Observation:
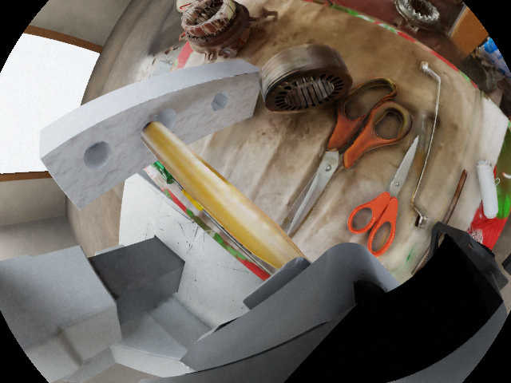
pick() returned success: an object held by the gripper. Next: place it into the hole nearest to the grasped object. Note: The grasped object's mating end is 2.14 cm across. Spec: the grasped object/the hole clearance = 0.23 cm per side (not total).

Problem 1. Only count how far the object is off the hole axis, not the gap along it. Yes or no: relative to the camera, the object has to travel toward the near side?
No
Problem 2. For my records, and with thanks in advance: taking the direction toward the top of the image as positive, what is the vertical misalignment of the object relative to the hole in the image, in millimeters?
-13.8 mm
